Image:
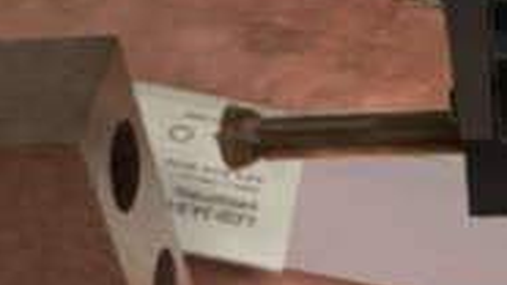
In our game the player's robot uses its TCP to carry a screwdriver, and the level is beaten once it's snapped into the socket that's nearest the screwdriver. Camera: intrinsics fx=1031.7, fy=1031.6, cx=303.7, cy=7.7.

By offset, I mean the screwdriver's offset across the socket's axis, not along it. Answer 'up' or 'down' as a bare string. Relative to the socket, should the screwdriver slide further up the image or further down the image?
down
